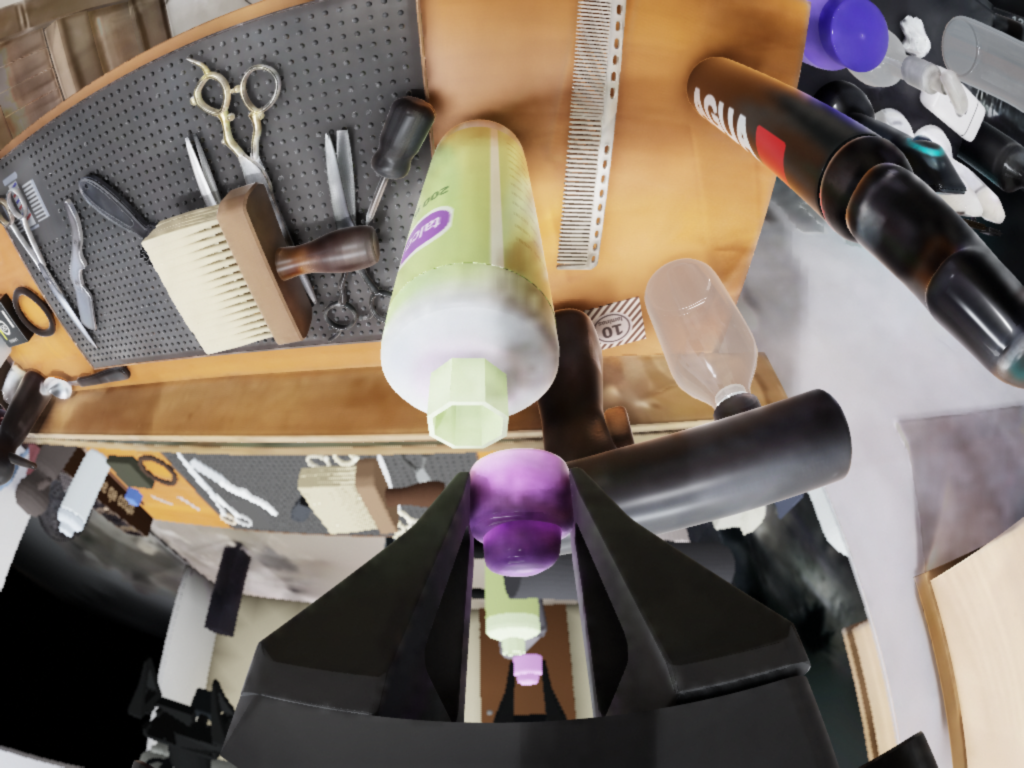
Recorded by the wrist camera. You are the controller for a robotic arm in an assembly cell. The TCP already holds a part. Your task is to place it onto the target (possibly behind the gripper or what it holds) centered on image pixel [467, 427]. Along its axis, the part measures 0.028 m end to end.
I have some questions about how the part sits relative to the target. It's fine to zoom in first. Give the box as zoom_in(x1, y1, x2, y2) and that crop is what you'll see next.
zoom_in(370, 330, 620, 580)
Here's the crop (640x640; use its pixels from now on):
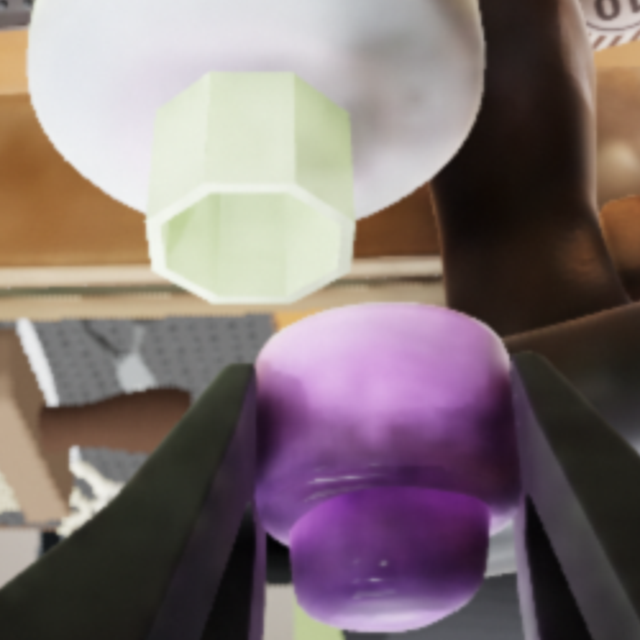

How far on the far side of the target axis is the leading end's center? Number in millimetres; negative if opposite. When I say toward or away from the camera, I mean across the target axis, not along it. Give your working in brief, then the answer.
Leading end at (381, 365), target at (250, 248)
Gap along the axis ≈ 6.4 mm
Pushed straight on, it lands at (378, 315)
Its miss has a component of 69.1 px away from the camera
Scale that way ≈ 5.28 px/mm
Offset = 69.1 / 5.28 = 13.1 mm
Answer: 13.1
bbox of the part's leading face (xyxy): [253, 296, 508, 421]
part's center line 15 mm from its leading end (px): (388, 493)
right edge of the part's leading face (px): (507, 361)
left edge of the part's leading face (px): (253, 367)
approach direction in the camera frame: [-0.04, -0.75, 0.66]
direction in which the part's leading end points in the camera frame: [-0.04, -0.76, 0.65]
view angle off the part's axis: 61°
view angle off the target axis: 54°
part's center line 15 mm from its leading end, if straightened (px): (388, 492)
